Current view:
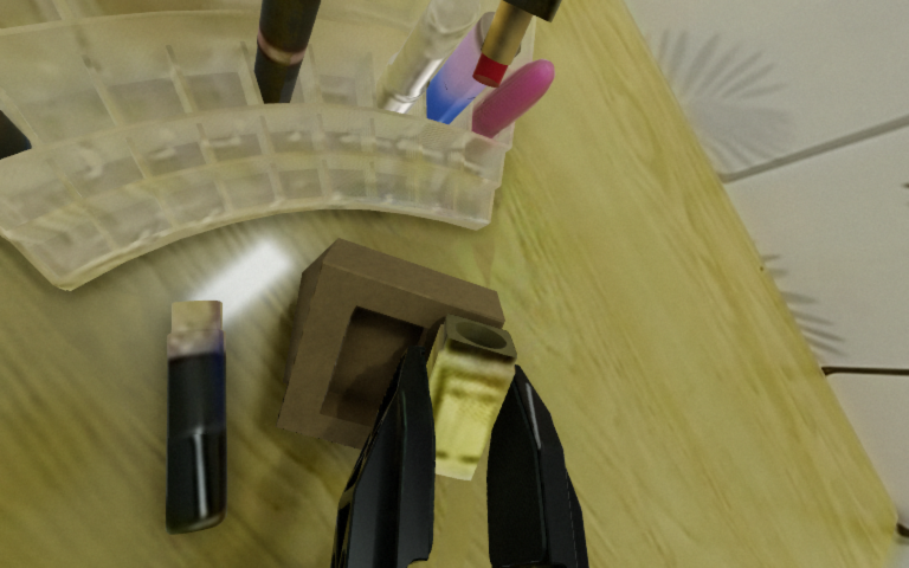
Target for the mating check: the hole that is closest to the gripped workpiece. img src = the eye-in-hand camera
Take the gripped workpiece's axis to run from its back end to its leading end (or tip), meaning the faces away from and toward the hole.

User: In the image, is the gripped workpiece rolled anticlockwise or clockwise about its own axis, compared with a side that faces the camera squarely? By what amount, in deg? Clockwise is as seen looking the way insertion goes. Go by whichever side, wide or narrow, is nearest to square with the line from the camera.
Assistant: Clockwise, 24°
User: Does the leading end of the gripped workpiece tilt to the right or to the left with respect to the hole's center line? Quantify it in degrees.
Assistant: 0°
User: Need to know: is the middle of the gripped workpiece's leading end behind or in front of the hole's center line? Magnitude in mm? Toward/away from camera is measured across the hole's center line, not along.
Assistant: In front, 3 mm
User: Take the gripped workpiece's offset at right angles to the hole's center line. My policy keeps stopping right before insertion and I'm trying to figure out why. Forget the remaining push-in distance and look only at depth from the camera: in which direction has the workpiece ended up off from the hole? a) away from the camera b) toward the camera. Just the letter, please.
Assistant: b
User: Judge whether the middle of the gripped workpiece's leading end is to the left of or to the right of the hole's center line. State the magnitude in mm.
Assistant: Right, 27 mm
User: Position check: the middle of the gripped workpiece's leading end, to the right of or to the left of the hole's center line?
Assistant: Right
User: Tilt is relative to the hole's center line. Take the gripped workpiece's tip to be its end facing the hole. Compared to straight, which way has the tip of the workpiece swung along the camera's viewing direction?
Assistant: Away from the camera
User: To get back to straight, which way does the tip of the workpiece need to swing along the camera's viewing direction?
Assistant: Toward the camera
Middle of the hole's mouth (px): (372, 372)
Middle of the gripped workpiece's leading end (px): (456, 377)
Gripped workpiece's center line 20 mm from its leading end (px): (460, 413)
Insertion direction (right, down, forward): [-0.03, -0.38, 0.92]
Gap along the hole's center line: 4 mm
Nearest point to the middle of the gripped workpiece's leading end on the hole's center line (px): (370, 380)
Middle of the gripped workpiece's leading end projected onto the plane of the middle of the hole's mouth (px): (456, 370)
